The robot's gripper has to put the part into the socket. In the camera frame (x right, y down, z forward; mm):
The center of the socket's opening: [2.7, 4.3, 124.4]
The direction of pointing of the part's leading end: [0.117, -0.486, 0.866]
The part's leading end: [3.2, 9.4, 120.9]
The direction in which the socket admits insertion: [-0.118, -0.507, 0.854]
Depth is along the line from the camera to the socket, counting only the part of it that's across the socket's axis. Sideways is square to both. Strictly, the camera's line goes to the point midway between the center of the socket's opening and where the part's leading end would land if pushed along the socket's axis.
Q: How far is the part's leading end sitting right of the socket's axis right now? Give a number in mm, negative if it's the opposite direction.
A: -1

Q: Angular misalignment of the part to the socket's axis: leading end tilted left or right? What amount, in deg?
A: Right, 13°

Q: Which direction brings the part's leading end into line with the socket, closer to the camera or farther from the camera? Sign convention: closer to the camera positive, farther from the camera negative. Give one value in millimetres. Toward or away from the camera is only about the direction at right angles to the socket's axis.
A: 2

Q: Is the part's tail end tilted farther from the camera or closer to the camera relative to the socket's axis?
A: Closer
